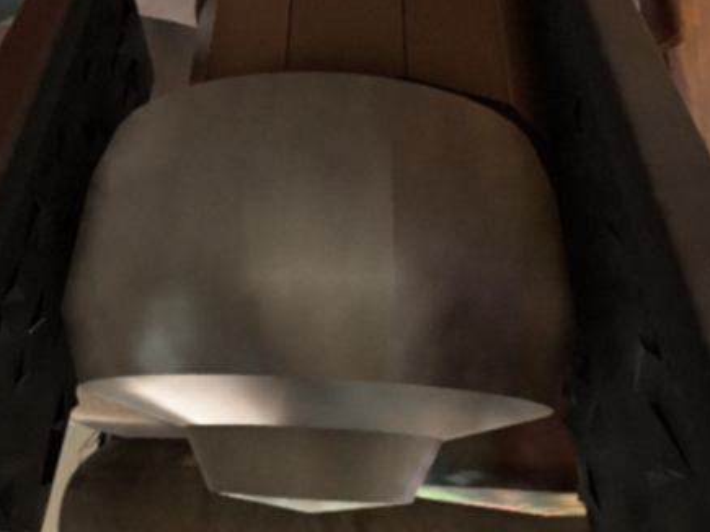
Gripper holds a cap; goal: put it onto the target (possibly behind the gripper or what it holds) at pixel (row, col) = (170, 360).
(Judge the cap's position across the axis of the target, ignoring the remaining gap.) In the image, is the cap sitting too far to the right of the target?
No
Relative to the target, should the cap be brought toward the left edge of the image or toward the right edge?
It should be brought toward the right edge.
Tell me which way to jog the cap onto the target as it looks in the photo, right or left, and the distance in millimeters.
Right, 3.9 millimeters
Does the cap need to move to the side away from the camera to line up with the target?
Yes
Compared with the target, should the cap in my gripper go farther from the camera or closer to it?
It should go farther from the camera.
